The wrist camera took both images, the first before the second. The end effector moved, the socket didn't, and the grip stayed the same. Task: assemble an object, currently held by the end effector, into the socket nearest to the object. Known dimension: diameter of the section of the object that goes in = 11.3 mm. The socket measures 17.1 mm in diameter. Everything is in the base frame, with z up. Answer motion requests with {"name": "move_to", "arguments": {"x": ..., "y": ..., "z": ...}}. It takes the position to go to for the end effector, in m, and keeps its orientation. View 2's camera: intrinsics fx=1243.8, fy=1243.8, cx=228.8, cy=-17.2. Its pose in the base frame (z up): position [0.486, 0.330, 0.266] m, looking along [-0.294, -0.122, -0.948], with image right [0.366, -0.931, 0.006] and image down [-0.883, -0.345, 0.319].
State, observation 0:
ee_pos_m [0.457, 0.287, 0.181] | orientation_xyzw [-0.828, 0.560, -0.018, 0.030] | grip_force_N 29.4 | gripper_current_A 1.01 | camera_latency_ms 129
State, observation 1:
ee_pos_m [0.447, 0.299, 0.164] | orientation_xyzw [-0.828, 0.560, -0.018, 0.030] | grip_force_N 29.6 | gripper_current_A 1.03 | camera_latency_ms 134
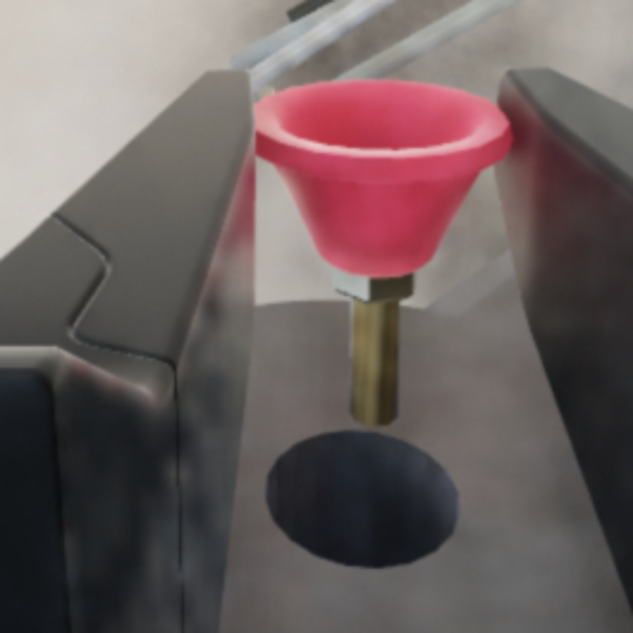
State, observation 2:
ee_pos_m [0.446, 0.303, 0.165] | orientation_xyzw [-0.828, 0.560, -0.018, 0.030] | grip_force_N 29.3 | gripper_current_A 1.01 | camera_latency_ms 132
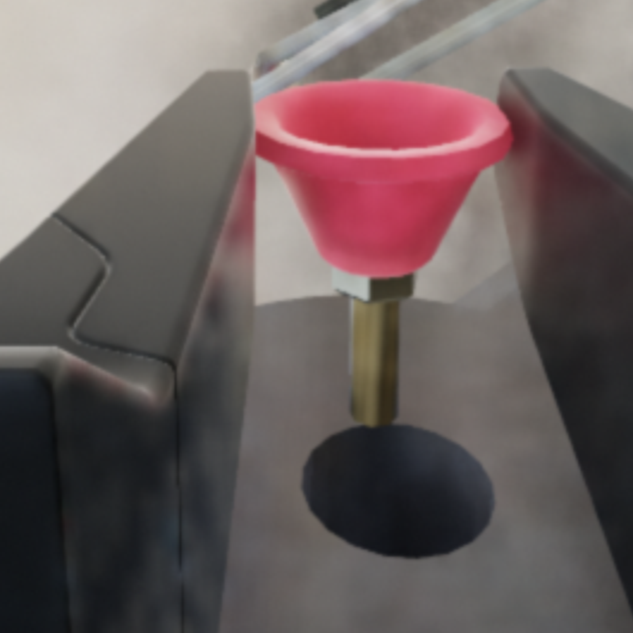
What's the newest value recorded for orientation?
[-0.828, 0.560, -0.018, 0.030]
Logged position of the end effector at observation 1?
[0.447, 0.299, 0.164]
